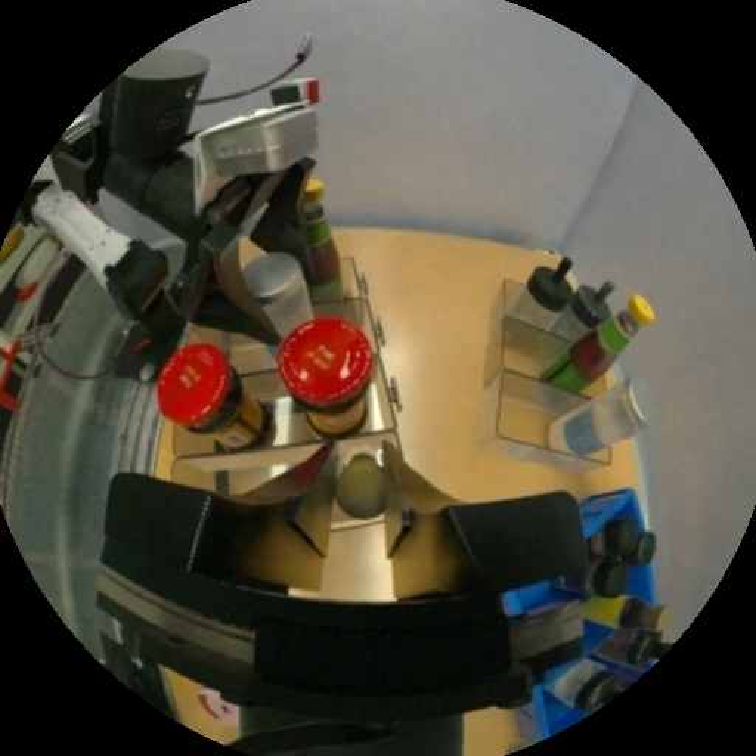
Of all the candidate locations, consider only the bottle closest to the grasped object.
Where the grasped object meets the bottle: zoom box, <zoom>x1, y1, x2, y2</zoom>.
<zoom>290, 400, 450, 560</zoom>
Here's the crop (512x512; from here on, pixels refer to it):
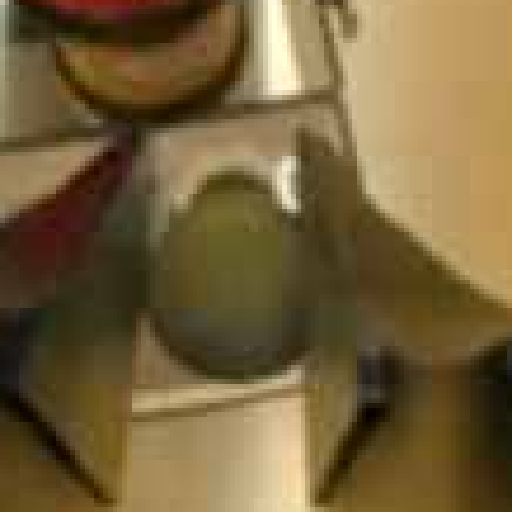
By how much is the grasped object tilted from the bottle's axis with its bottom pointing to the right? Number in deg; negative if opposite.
2.2
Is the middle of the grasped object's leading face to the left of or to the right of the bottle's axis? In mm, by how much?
Right, 1.0 mm
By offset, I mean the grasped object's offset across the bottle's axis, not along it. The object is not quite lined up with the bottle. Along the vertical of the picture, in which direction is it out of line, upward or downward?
Downward
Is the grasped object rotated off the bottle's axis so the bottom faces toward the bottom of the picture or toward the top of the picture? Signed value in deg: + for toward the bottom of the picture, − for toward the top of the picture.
-14.2
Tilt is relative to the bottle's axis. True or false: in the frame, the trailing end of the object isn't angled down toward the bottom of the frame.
False
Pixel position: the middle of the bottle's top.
(234, 201)
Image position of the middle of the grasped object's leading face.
(239, 273)
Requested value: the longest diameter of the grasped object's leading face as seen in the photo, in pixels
166 px
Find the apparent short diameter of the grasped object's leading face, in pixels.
160 px
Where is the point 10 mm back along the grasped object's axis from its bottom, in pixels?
(237, 284)
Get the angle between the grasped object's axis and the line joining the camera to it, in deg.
10.3°
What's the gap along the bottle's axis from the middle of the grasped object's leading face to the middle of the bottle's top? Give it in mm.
Unclear when looking along the axis: about 0 to 16 mm. A side view would settle it.
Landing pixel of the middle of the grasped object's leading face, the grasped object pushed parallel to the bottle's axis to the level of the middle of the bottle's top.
(239, 276)
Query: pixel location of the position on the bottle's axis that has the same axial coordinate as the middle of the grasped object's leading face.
(234, 195)
